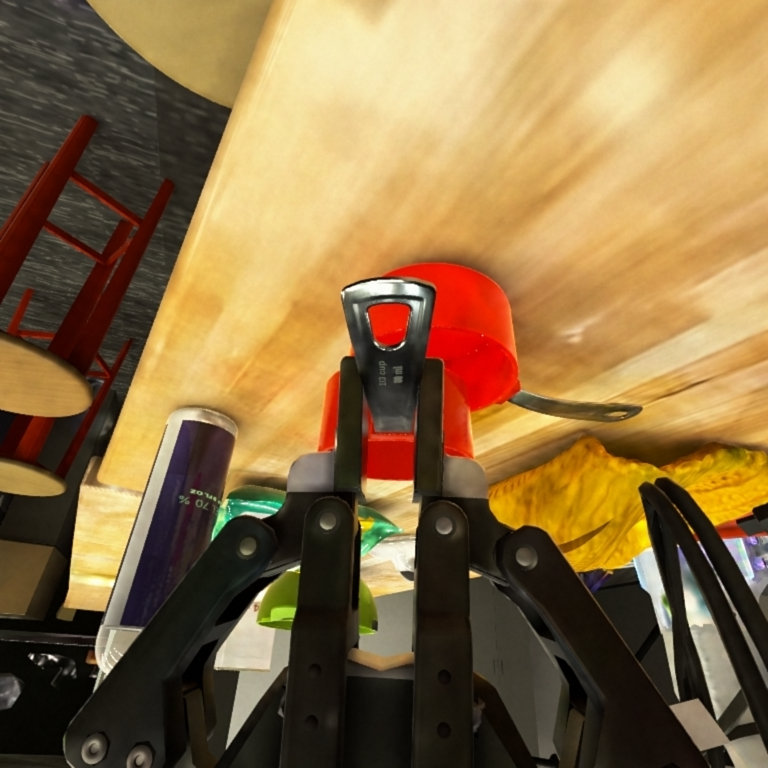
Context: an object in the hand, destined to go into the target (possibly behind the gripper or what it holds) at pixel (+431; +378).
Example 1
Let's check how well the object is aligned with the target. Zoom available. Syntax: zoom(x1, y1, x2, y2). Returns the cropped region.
zoom(140, 210, 570, 640)
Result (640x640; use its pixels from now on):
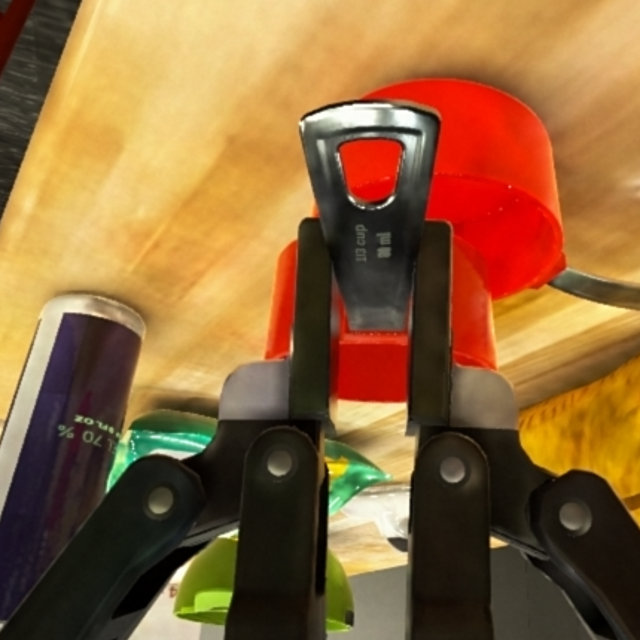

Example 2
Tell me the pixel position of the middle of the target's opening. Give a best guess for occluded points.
(433, 250)

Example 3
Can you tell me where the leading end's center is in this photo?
(381, 266)

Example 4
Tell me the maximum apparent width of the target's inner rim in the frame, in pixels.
242

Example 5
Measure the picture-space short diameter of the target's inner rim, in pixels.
127

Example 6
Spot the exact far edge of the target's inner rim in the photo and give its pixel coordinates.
(428, 305)

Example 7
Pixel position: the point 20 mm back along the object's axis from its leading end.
(379, 332)

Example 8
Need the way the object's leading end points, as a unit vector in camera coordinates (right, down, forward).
[0.03, -0.91, 0.41]

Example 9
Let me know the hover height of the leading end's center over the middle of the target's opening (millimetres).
5.7

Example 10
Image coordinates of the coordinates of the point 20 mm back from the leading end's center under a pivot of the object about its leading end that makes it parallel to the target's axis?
(378, 329)

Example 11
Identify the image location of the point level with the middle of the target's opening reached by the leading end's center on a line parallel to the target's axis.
(382, 249)

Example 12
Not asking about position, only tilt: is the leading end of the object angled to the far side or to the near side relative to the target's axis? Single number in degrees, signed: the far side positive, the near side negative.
-7

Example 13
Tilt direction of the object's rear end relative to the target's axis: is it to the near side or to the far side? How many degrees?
7° to the far side

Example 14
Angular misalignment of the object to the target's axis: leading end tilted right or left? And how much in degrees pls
1° left

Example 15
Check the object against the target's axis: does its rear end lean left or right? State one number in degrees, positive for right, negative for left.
1
